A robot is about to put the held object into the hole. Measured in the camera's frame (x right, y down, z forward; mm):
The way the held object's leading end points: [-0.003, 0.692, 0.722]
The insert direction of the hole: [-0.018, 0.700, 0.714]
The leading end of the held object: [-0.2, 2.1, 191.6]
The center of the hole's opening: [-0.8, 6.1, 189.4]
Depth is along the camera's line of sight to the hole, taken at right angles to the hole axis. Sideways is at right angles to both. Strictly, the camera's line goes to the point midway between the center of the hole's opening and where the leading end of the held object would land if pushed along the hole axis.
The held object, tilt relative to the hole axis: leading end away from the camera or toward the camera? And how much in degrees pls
1° away
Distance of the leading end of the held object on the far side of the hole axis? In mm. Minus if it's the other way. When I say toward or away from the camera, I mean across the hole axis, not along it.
4.4
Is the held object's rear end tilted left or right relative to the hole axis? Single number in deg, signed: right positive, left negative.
-1
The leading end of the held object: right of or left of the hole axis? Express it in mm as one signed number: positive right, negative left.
0.6
